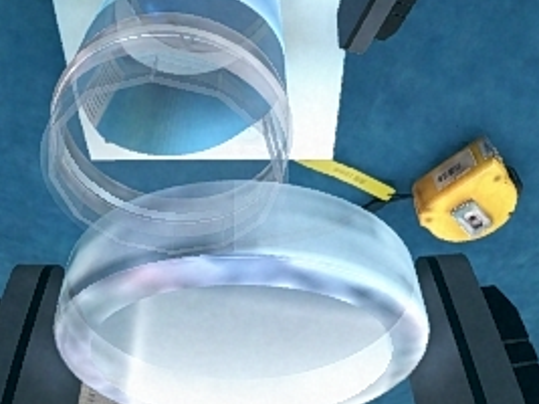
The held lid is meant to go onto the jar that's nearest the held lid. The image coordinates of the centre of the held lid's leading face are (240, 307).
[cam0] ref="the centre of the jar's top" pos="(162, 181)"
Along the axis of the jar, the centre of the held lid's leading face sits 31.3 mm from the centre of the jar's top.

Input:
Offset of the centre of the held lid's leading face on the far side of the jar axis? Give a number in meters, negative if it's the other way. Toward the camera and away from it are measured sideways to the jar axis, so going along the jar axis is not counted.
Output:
-0.005

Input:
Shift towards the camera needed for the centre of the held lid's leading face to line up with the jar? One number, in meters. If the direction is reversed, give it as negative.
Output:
-0.005

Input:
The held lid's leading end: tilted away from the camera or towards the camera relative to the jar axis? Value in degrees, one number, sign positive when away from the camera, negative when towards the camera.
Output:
1

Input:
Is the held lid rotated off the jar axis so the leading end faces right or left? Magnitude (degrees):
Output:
0°

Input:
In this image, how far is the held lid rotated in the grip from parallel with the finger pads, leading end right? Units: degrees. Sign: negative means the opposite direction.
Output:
0
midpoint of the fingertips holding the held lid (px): (240, 313)
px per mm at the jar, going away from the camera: 3.5
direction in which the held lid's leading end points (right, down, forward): [-0.05, -0.68, 0.73]
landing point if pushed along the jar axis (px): (242, 172)
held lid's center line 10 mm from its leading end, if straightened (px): (240, 364)
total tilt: 1°
